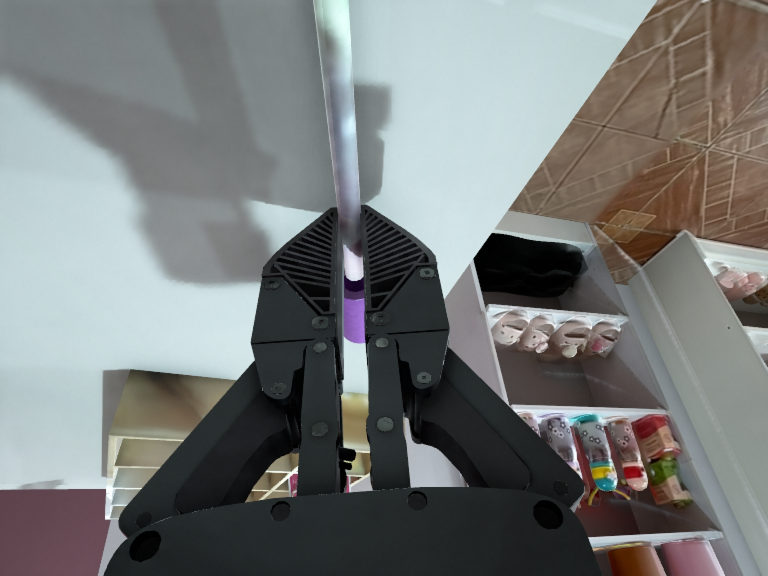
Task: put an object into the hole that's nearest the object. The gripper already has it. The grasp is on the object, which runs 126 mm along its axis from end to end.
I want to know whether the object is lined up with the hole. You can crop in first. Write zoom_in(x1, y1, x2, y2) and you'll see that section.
zoom_in(300, 220, 400, 320)
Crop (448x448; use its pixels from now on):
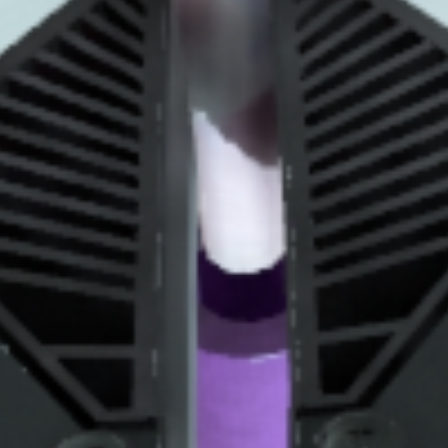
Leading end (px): (246, 249)
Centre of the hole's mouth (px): (248, 274)
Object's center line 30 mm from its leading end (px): (230, 59)
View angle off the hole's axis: 36°
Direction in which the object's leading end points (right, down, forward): [0.00, 0.57, 0.82]
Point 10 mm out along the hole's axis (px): (242, 216)
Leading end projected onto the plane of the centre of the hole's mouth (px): (247, 254)

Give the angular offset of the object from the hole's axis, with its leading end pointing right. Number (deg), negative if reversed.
-1

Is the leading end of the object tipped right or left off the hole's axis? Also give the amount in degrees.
Left, 1°

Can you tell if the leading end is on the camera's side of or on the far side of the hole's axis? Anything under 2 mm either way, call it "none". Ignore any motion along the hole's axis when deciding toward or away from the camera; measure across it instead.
Far side

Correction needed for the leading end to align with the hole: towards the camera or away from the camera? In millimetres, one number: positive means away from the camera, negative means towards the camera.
-2.6

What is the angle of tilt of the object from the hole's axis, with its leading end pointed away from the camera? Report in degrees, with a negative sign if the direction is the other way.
0
